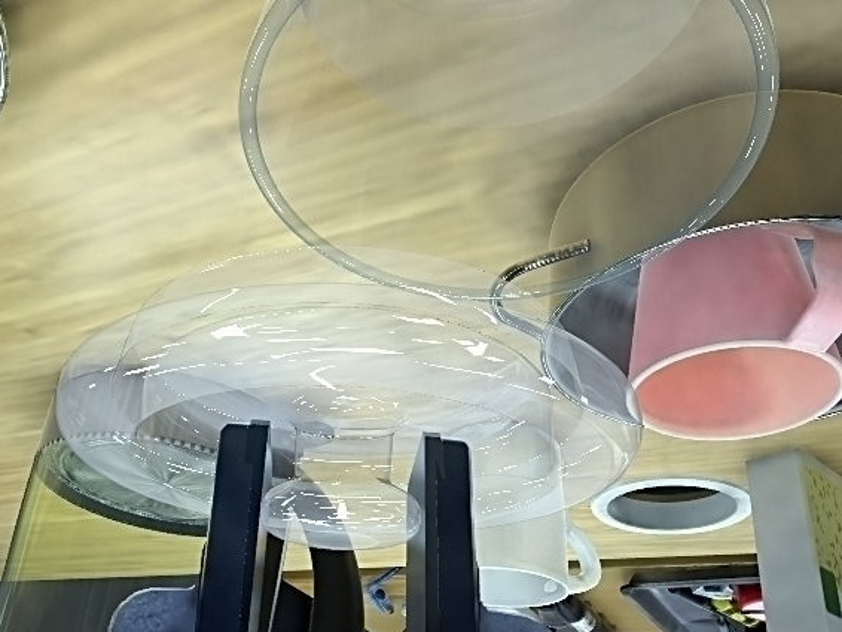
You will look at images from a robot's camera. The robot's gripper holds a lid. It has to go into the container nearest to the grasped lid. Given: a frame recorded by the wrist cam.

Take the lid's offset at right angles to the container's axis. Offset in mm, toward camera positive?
-11.8 mm
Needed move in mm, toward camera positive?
11.8 mm
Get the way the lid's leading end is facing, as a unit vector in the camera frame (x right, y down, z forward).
[0.06, -0.93, 0.35]
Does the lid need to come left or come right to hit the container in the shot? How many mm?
Right, 20.7 mm
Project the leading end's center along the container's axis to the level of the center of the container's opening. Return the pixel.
(368, 196)
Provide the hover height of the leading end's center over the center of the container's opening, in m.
0.0362 m
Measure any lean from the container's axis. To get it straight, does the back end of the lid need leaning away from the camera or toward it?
Toward the camera
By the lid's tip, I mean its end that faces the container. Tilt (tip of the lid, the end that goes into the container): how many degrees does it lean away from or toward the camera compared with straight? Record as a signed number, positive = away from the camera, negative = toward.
-6°
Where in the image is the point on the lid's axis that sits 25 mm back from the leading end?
(340, 509)
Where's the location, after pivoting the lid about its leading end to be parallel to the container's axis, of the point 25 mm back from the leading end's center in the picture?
(330, 504)
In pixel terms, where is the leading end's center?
(347, 363)
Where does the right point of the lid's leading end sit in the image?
(566, 368)
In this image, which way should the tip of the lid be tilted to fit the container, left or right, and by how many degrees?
Right, 3 degrees
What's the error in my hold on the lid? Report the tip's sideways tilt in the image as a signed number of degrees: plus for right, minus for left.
-3°
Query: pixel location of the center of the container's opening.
(489, 154)
